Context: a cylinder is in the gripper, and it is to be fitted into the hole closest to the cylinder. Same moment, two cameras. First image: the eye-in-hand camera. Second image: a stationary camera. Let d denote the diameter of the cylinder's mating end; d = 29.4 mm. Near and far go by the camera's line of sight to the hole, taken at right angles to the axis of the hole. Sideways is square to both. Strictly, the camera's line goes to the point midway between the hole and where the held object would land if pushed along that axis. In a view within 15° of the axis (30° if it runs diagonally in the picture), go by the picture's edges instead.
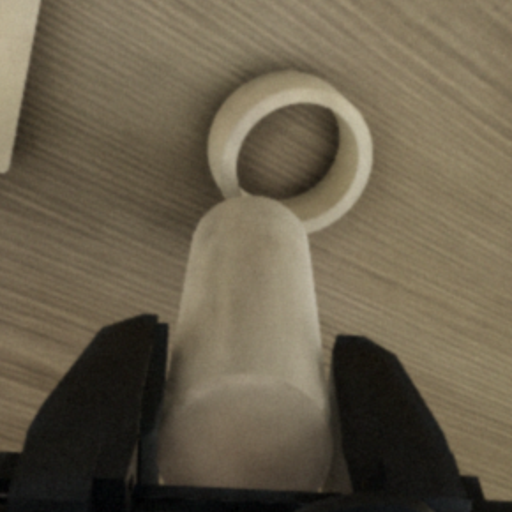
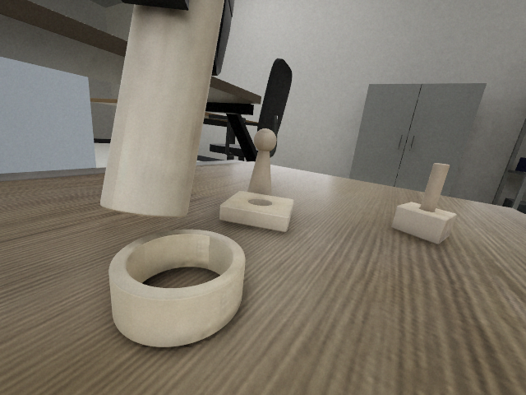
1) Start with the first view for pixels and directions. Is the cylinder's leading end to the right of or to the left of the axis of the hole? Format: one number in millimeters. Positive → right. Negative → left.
-16

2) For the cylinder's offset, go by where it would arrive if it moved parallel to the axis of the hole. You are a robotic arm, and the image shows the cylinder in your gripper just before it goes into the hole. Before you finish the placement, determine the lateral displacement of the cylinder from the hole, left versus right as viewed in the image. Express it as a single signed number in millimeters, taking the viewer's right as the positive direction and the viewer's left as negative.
-16 mm

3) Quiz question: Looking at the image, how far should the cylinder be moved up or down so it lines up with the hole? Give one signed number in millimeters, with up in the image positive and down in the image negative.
+18 mm

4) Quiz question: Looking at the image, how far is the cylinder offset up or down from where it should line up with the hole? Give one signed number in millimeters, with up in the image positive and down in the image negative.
-18 mm

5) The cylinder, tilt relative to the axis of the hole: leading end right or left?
right

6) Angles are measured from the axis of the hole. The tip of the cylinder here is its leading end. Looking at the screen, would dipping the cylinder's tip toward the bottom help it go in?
No
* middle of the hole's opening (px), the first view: (298, 164)
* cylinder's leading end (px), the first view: (250, 248)
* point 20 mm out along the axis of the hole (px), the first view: (323, 194)
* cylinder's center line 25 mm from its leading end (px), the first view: (249, 290)
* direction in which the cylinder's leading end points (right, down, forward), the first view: [-0.08, -0.33, 0.94]
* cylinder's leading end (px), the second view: (146, 210)
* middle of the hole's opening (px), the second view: (183, 254)
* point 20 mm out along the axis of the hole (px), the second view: (184, 196)
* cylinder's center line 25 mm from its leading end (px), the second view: (157, 145)
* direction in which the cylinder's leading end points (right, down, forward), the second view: [-0.17, 0.99, 0.01]
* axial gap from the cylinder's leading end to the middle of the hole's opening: 8 mm
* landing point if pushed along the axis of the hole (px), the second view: (147, 231)
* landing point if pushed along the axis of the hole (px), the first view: (242, 234)

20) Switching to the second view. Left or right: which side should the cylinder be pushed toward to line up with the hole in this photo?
right

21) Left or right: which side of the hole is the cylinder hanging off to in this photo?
left

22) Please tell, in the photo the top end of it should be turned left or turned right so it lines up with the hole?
left
